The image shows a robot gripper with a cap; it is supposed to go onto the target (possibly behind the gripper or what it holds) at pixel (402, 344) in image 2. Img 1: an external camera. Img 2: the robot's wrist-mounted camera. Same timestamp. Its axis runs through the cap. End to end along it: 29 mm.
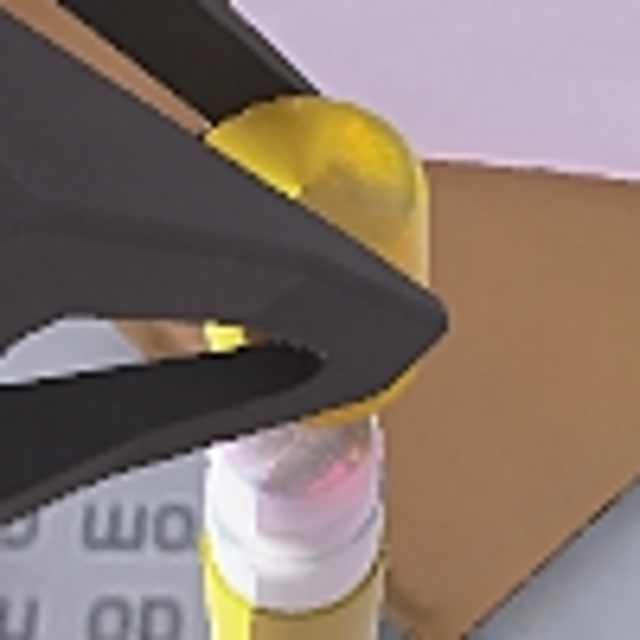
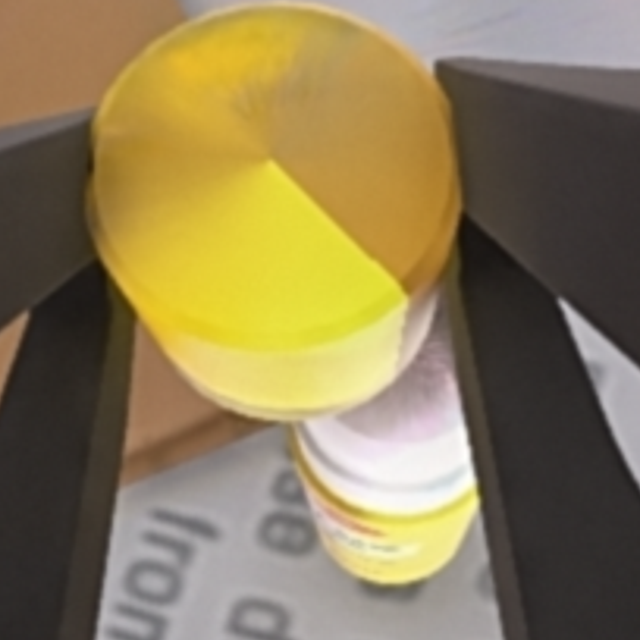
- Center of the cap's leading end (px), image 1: (318, 331)
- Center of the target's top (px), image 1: (296, 424)
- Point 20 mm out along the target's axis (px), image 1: (297, 331)
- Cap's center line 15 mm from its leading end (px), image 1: (310, 262)
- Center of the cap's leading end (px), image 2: (290, 280)
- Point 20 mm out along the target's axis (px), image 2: (405, 263)
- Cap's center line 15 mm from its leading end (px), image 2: (281, 227)
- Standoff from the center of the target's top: 4 mm
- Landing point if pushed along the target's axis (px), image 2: (294, 296)
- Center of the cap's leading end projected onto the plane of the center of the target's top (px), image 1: (318, 349)

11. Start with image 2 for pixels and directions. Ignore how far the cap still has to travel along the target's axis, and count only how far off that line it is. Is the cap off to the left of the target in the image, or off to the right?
It's off to the left.

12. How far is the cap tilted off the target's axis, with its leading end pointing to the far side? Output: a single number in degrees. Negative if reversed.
5

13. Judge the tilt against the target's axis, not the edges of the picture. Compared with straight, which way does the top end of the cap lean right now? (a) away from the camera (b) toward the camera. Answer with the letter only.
b

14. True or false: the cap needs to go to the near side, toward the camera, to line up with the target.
True

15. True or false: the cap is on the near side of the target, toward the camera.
False

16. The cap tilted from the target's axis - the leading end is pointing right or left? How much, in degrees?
1° left

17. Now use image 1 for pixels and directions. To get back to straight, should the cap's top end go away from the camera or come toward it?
Away
